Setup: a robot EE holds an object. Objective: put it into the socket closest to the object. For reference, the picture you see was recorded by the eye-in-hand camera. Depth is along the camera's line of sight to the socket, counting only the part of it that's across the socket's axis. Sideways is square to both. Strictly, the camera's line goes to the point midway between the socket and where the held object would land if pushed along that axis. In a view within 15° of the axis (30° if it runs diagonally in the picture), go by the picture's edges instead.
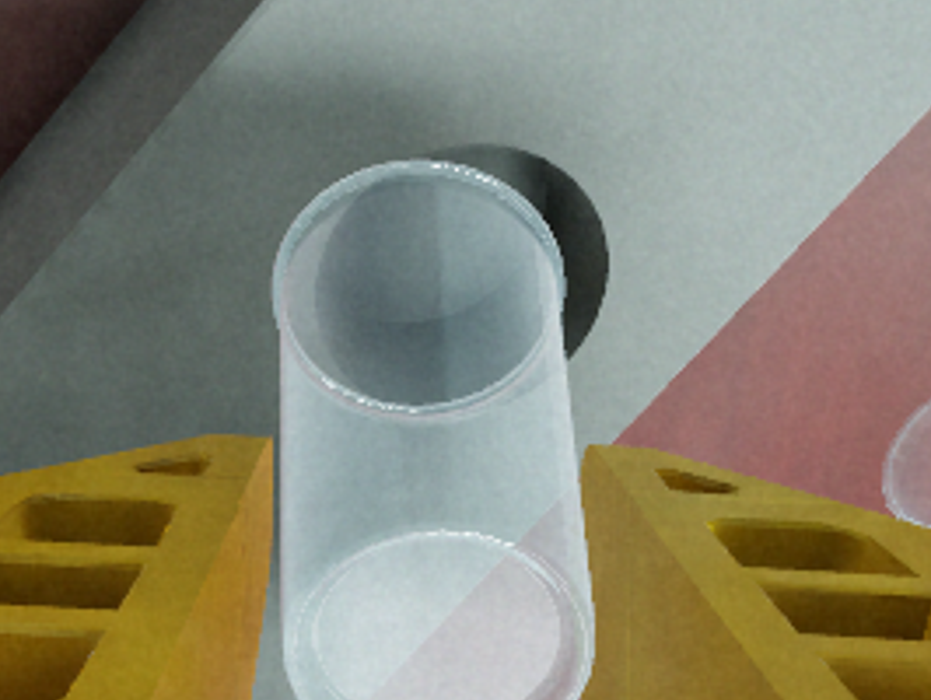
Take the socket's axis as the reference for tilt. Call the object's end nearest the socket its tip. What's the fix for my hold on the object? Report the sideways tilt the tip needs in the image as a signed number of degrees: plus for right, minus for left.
-11°

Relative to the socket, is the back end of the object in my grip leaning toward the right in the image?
No

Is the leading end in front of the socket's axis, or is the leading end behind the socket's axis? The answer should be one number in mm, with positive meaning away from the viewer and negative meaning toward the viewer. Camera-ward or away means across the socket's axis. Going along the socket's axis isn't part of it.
-7.6

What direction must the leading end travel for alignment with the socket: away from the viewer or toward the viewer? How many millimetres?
Away, 7.6 mm

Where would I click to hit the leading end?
(417, 290)

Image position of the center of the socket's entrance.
(464, 285)

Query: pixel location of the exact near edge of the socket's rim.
(400, 164)

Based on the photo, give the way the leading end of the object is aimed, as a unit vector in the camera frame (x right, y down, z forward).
[0.01, -0.41, 0.91]

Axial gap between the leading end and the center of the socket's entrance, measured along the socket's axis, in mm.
8.8 mm

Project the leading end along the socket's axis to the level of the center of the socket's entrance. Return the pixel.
(400, 255)

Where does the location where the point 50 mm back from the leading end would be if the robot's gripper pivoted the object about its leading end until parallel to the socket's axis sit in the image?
(564, 581)

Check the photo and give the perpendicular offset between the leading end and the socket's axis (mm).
9.0 mm
